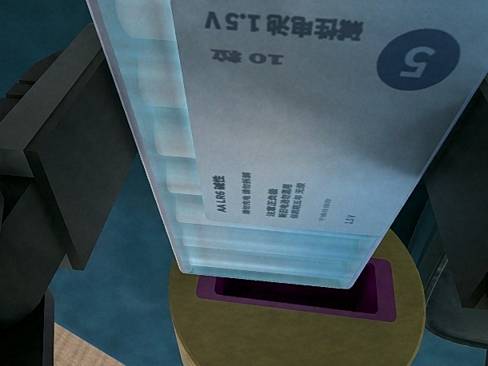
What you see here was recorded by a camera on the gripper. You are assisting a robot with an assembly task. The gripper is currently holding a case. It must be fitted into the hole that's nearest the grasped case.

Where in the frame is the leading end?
[266, 259]
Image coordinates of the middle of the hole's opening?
[296, 278]
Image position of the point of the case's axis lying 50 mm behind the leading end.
[276, 175]
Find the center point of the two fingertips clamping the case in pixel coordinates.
[284, 96]
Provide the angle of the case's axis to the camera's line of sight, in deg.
22 degrees
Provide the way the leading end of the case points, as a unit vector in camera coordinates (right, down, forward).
[-0.01, 0.51, 0.86]
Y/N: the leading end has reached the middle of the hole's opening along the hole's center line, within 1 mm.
No
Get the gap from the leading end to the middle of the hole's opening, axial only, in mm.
22 mm
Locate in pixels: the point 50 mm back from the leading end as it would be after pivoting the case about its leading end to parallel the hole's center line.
[279, 146]
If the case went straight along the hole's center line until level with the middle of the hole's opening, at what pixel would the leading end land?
[263, 292]
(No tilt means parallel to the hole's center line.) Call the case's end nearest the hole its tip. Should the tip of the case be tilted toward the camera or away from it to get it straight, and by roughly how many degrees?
Toward the camera, 10°
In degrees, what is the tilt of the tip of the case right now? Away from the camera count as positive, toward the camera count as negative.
+10°
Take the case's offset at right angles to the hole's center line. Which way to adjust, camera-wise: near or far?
Far.
